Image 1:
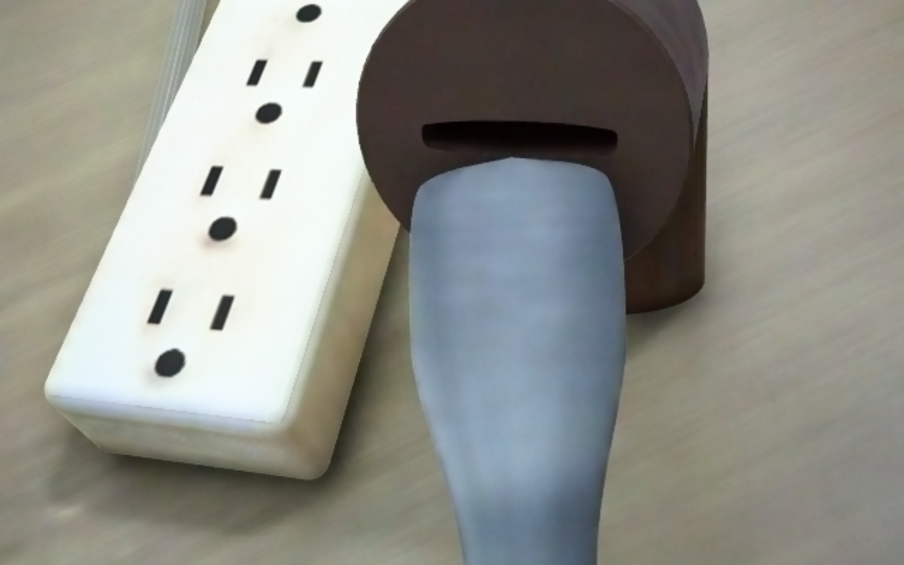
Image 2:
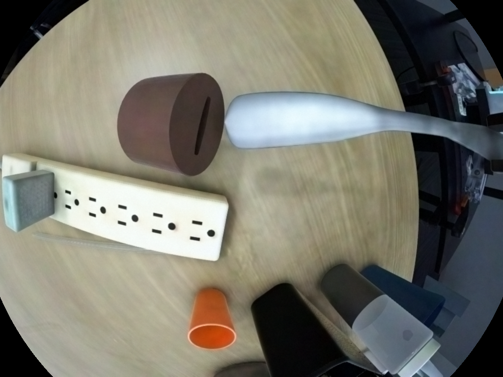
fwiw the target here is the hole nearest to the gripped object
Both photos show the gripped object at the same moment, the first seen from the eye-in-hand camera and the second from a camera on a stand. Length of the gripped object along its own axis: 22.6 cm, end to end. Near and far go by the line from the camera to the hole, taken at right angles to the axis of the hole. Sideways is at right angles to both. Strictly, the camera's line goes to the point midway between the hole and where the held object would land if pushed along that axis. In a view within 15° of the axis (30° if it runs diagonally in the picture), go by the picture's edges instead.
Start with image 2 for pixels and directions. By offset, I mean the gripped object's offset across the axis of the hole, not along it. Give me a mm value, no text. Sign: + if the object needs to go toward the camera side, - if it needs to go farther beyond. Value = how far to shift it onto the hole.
-1.6

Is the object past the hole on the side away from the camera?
No

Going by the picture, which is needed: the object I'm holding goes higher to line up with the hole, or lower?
lower

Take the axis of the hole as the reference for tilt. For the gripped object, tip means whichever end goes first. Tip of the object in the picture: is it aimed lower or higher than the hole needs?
lower

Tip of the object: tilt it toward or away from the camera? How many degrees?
Away, 4°

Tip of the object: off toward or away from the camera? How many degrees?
Toward, 4°

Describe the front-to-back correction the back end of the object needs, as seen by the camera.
Leaning toward the camera
